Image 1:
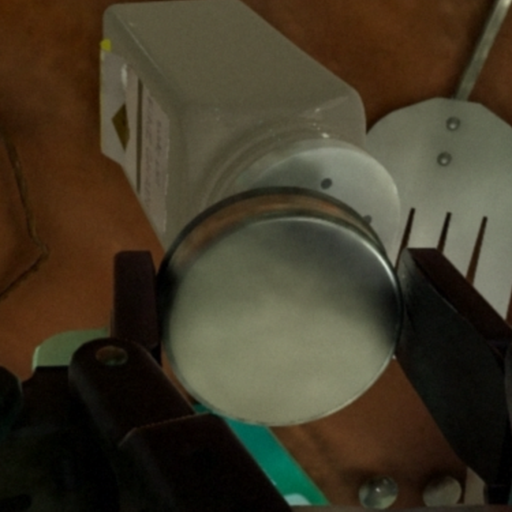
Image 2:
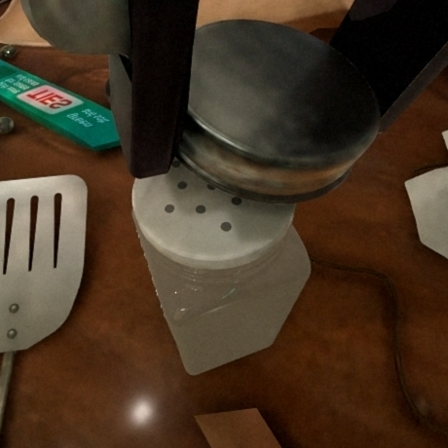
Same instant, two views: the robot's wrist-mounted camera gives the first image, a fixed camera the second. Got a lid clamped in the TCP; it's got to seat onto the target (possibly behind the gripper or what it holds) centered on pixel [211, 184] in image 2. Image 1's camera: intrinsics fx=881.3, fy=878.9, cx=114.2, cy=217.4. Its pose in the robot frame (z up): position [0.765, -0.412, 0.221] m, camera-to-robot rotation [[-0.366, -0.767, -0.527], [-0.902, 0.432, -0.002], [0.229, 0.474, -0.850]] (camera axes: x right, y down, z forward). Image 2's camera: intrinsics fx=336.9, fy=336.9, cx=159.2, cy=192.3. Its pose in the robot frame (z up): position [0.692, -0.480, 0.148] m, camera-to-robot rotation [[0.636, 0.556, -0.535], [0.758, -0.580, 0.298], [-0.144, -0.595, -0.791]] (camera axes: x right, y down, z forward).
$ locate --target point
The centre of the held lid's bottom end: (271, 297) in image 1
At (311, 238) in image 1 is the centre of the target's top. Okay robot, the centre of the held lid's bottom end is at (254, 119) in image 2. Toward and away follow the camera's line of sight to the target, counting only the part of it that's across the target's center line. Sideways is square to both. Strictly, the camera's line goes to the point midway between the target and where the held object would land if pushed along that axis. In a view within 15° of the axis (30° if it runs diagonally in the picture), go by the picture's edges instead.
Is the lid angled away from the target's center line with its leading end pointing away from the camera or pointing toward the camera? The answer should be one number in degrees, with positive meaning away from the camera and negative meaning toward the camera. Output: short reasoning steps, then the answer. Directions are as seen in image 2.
Leading end at (254, 119)
10 mm back along its center line: (271, 83)
If it were straight, that would be at (258, 81)
The difference has a component of 0.7 px toward the camera
At about 3.08 px/mm, that's 0.7 / 3.08 = 0.2 mm
Its tail end leans asin(0.2 / 10) = 1° that way, so its leading end points away from the camera
Final answer: 1
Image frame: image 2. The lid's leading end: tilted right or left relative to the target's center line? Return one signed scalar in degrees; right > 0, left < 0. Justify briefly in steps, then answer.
Leading end at (254, 119)
10 mm back along its center line: (271, 83)
If it were straight, that would be at (258, 81)
The difference has a component of 13.4 px right
At about 5.24 px/mm, that's 13.4 / 5.24 = 2.6 mm
Its tail end leans asin(2.6 / 10) = 15° that way, so its leading end points left
Final answer: -15
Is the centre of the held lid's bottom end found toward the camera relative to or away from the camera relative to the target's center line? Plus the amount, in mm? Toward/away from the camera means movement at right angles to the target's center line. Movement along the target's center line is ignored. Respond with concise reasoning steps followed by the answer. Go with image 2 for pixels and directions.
Image 2: leading end at (254, 119), target at (211, 184)
Image 1: leading end at (271, 297), target at (311, 238)
Let g be the gap along the axis, d the offset away from image 2's camera, and s the offset to the right in image 2
s ≈ 9.3 mm
In image 2 it looks 14.0 mm out along the axis: 0.62 g + 0.78 d - 0.07 s = 14.0
In image 1 it looks -12.7 mm across the axis (right is positive): -0.91 d - 0.41 s = -12.7
Solving: g = 11.3 mm, d = 9.8 mm
Final answer: Away, 9.8 mm
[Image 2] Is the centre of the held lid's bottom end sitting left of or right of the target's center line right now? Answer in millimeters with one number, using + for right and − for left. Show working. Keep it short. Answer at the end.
Leading end at (254, 119), target at (211, 184)
Gap along the axis ≈ 11.3 mm
Pushed straight on, it lands at (250, 154)
Its miss has a component of 38.7 px right
Scale that way ≈ 4.18 px/mm
Offset = 38.7 / 4.18 = 9.3 mm
Final answer: 9.3
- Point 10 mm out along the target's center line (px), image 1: (334, 264)
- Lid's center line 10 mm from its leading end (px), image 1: (281, 322)
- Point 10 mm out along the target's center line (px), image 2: (209, 155)
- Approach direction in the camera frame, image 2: [0.14, 0.60, 0.79]
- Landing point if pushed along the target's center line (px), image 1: (250, 265)
